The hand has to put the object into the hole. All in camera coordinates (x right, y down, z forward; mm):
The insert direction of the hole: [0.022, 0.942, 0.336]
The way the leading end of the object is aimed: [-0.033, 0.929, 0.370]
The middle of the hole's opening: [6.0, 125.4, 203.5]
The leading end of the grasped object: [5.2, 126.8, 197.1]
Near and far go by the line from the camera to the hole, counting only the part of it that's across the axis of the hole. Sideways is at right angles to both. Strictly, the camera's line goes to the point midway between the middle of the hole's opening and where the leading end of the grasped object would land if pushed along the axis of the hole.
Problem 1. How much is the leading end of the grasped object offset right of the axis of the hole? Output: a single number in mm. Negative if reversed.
-0.7

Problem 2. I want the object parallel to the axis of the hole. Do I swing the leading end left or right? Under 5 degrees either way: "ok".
ok

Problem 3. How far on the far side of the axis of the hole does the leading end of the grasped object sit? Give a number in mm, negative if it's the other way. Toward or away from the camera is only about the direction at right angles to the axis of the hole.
-6.5

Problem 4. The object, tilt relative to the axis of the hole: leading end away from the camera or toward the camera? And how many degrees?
away, 2 degrees
